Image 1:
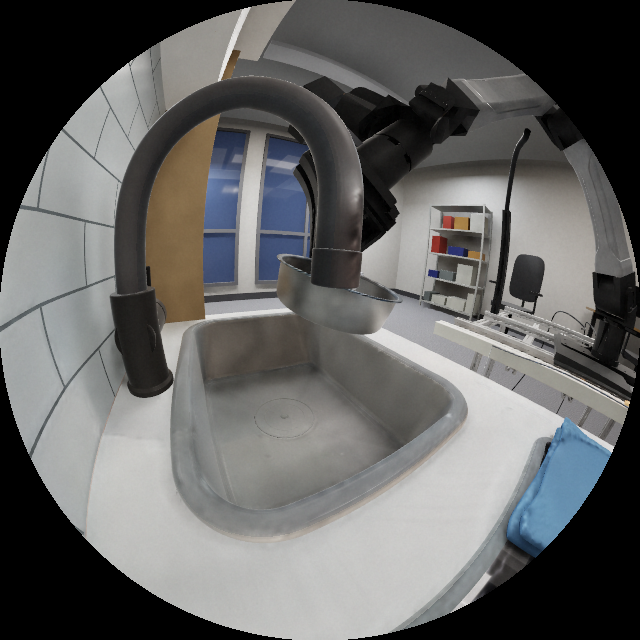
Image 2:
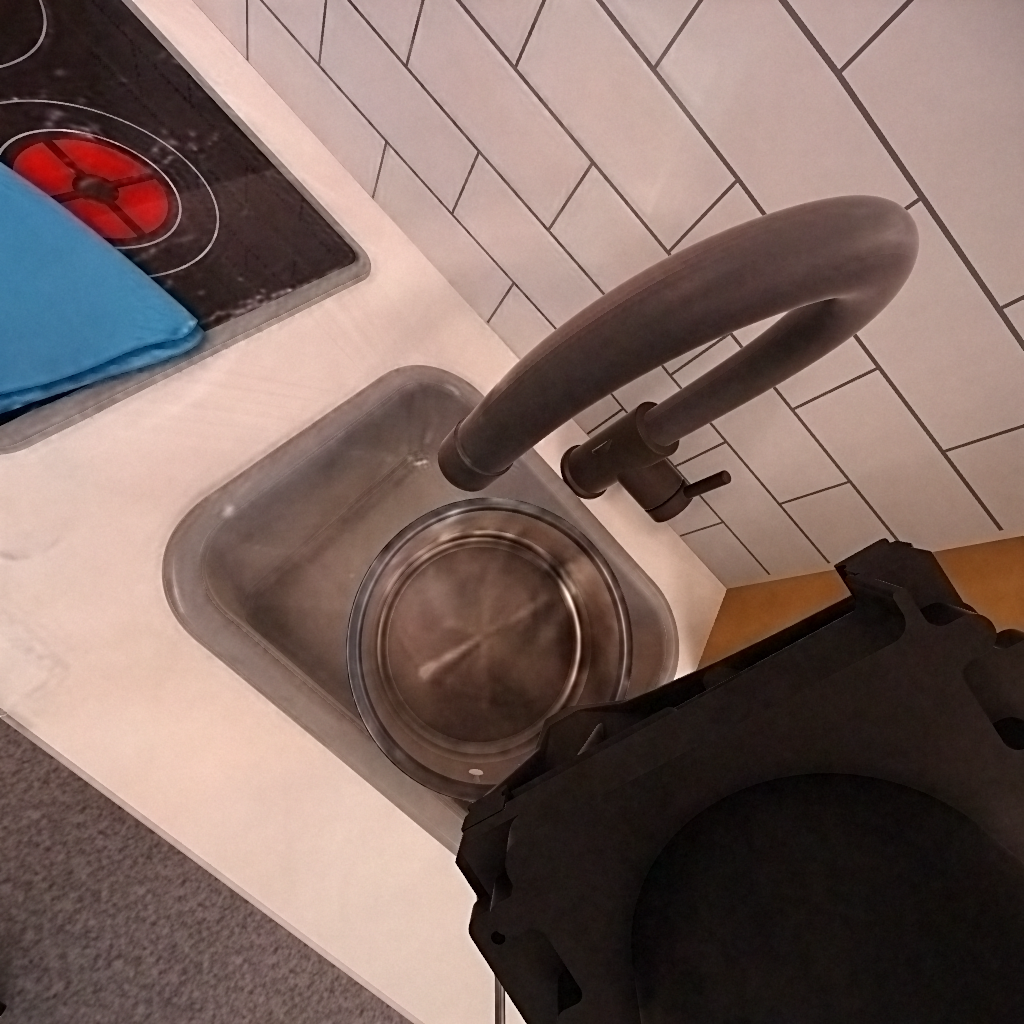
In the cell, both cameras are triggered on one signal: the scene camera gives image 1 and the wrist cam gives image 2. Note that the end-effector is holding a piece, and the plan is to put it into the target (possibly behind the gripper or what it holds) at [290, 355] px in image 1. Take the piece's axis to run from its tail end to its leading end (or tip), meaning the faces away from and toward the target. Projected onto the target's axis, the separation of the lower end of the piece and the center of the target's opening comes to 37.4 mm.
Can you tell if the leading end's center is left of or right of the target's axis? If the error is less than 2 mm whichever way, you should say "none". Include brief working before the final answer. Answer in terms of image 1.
Leading end at [328, 309], target at [290, 355]
Gap along the axis ≈ 37.4 mm
Pushed straight in, it lands at [325, 351]
Its miss has a component of 34.3 px right
Scale that way ≈ 1.21 px/mm
Offset = 34.3 / 1.21 = 28.3 mm
=> right

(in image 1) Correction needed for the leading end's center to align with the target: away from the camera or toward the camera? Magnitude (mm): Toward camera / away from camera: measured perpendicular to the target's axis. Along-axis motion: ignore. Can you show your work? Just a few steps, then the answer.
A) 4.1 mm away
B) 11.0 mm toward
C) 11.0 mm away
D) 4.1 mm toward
Image 1: leading end at [328, 309], target at [290, 355]
Image 2: leading end at [484, 638], target at [491, 601]
Let g be the gap along the axis, d the offset away from image 1's camera, and s the offset to the right in image 1
s ≈ 28.2 mm
In image 1 it looks 37.1 mm out along the axis: 0.89 g + 0.46 d - 0.04 s = 37.1
In image 2 it looks 13.3 mm across the axis (down is positive): 1.0 d + 0.08 s = 13.3
Solving: g = 37.2 mm, d = 11.0 mm
=> B

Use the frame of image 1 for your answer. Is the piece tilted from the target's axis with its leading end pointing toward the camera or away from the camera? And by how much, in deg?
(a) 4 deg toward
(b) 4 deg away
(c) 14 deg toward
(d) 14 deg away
b

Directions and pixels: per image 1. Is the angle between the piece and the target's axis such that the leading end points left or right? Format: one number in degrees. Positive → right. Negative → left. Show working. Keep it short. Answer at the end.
Leading end at [328, 309]
10 mm back along its center line: [333, 297]
If it were straight, that would be at [329, 296]
The difference has a component of 3.1 px right
At about 1.28 px/mm, that's 3.1 / 1.28 = 2.4 mm
Its tail end leans asin(2.4 / 10) = 14° that way, so its leading end points left
=> -14

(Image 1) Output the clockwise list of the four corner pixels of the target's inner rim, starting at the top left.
[190, 322], [313, 311], [468, 397], [204, 528]

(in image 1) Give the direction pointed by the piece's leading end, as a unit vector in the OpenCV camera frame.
[-0.31, 0.88, 0.35]

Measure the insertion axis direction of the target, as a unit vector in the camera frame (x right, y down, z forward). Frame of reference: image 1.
[-0.07, 0.95, 0.30]

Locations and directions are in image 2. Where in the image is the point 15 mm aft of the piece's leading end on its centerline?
[492, 636]

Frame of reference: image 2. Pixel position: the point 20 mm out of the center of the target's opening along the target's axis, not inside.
[510, 595]

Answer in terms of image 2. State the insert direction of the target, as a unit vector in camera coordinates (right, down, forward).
[-0.48, 0.30, 0.82]

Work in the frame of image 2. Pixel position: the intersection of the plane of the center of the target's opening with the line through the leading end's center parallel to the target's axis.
[450, 643]

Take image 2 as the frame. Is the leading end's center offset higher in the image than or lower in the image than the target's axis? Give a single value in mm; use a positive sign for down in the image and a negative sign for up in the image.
15.1

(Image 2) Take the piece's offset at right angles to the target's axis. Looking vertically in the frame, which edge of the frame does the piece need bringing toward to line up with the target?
The top edge

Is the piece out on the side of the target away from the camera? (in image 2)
No

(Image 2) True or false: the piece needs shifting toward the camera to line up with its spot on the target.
False
